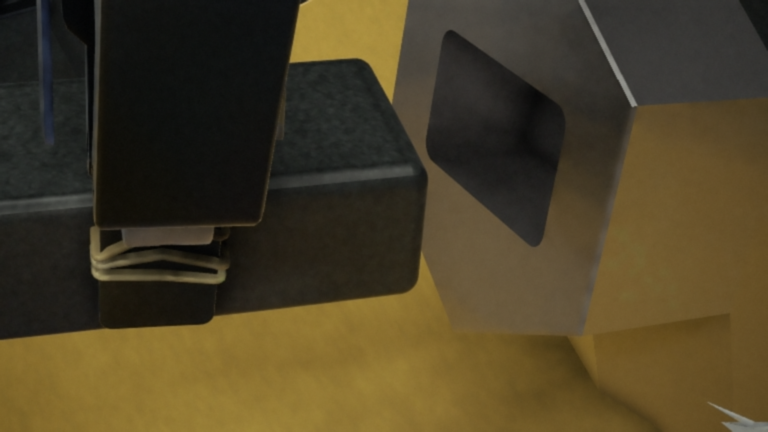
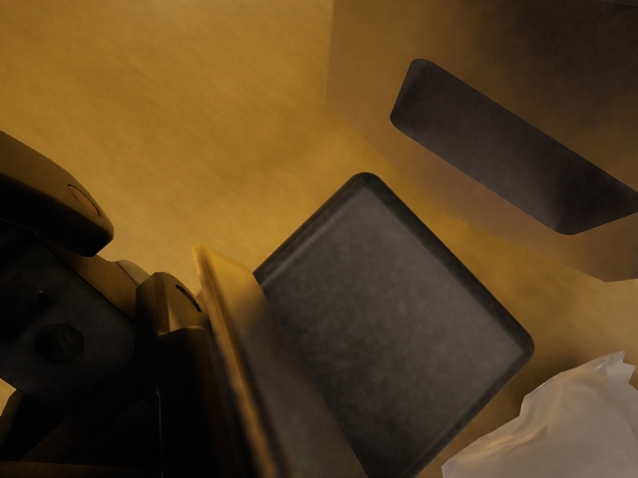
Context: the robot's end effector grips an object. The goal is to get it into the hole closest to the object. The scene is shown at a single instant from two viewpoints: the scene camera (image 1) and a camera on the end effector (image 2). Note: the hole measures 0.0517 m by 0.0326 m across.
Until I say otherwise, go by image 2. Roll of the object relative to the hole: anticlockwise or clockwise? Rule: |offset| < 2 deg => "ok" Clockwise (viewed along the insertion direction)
clockwise
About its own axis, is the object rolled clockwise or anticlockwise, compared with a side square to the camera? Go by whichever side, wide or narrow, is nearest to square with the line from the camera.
clockwise
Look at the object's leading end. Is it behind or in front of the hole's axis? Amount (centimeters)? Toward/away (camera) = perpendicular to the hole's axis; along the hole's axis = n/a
behind, 0.7 cm
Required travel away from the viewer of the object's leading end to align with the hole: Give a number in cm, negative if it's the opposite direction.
-0.7
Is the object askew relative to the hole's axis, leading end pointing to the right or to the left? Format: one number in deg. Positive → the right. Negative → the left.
+13
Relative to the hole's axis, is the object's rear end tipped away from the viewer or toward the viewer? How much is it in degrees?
away, 5 deg
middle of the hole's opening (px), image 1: (490, 134)
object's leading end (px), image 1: (395, 170)
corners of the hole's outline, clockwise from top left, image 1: (445, 24), (570, 112), (539, 253), (422, 153)
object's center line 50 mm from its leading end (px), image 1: (163, 191)
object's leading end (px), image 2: (438, 254)
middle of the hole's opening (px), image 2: (500, 157)
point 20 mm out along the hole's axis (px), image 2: (451, 233)
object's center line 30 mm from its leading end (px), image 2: (340, 350)
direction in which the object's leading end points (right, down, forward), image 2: [0.72, -0.70, 0.03]
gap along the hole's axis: 2.3 cm
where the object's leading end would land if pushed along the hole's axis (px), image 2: (492, 169)
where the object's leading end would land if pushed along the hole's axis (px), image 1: (487, 162)
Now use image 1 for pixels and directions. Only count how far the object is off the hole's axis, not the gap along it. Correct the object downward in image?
No
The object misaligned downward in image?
Yes
